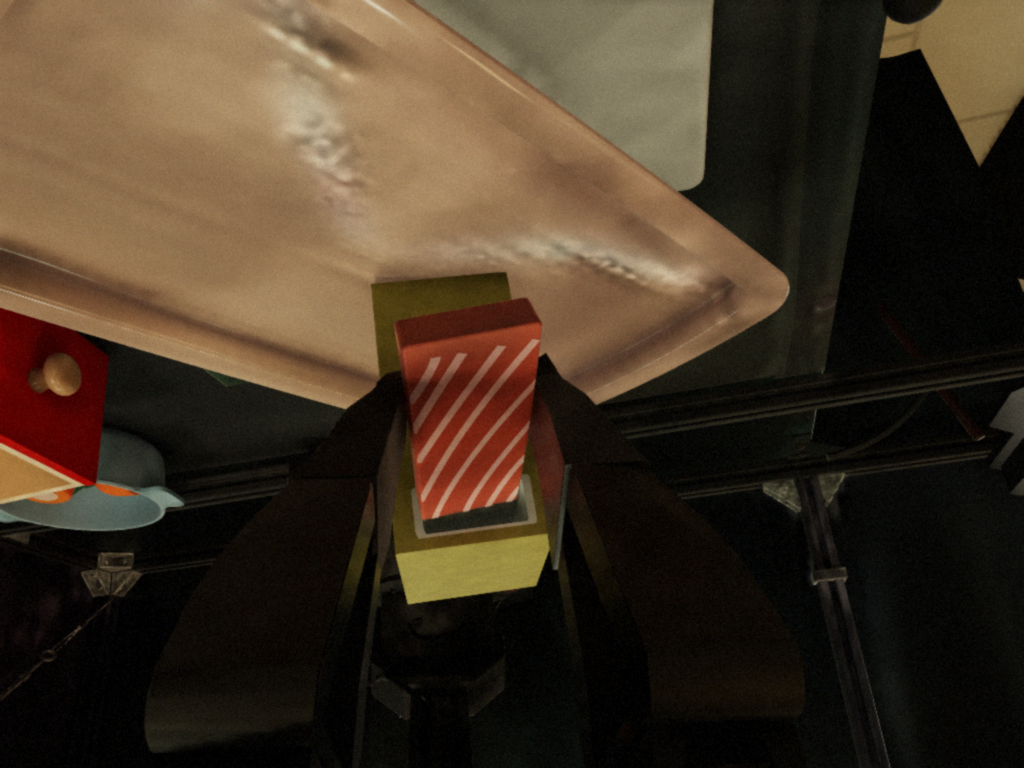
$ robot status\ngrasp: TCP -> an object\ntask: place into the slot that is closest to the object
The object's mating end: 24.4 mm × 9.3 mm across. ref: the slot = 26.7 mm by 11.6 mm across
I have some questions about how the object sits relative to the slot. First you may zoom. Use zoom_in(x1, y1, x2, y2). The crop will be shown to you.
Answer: zoom_in(320, 260, 610, 550)
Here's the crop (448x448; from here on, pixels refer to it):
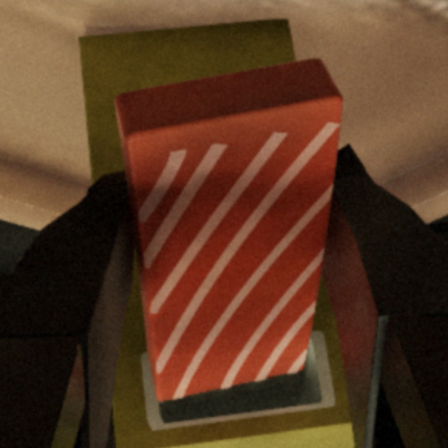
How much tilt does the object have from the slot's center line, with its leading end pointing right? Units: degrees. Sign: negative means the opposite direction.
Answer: 0
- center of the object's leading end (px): (225,363)
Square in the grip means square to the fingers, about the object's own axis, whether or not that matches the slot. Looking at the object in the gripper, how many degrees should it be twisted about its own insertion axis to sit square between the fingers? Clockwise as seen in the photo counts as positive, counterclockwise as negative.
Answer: 12°
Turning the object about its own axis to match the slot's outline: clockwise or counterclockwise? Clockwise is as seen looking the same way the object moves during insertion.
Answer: clockwise
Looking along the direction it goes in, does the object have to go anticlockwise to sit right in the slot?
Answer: No
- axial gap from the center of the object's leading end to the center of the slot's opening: 3.1 mm
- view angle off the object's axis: 22 degrees
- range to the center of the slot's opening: 20.6 cm
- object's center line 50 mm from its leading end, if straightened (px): (229,231)
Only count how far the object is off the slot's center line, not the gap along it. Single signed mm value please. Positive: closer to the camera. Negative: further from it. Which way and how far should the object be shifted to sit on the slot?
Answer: 1.5
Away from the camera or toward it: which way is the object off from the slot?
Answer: away
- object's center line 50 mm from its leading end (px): (227,217)
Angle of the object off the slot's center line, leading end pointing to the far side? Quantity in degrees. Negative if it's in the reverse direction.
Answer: -2
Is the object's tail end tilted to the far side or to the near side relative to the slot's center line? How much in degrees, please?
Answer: far side, 2 degrees
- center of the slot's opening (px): (237,379)
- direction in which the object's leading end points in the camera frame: [-0.05, 0.50, 0.87]
